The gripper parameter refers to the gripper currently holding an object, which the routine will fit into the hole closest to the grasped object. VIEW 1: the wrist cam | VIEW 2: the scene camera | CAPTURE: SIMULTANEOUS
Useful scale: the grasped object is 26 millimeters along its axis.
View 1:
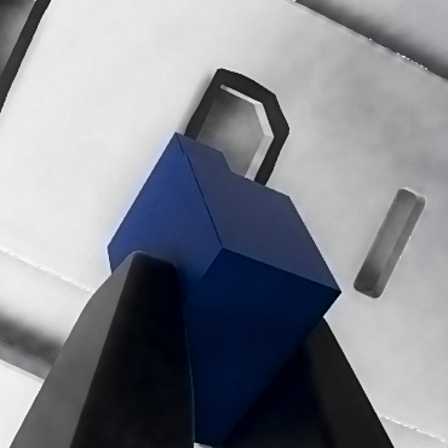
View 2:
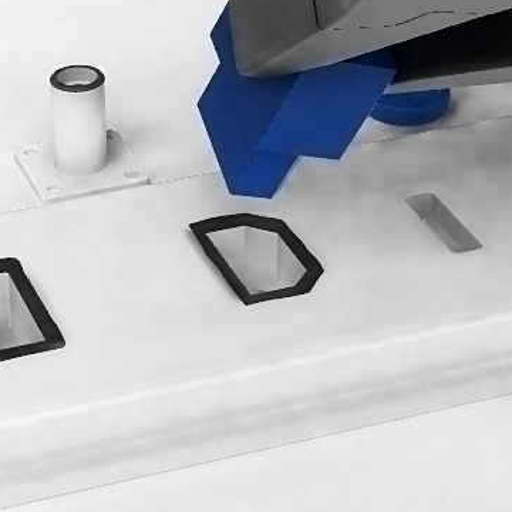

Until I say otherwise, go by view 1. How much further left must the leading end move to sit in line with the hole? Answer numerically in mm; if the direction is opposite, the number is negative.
-8

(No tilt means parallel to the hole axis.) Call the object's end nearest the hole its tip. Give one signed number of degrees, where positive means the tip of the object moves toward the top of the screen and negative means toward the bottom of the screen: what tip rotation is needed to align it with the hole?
-25

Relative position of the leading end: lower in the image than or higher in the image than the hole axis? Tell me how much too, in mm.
4 mm lower

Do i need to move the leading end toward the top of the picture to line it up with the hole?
Yes

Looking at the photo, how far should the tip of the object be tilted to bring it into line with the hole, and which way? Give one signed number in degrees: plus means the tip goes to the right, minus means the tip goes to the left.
9°

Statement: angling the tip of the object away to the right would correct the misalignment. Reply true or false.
true
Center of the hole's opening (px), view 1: [226, 158]
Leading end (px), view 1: [171, 204]
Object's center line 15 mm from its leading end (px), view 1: [196, 285]
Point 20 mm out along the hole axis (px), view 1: [241, 169]
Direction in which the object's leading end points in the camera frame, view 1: [-0.18, -0.50, 0.85]
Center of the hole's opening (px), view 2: [259, 254]
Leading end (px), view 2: [240, 151]
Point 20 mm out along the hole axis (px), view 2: [260, 127]
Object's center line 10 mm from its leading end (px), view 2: [273, 96]
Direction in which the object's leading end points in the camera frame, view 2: [-0.35, 0.66, 0.66]
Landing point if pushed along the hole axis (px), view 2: [239, 287]
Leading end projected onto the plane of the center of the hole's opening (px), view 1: [168, 186]
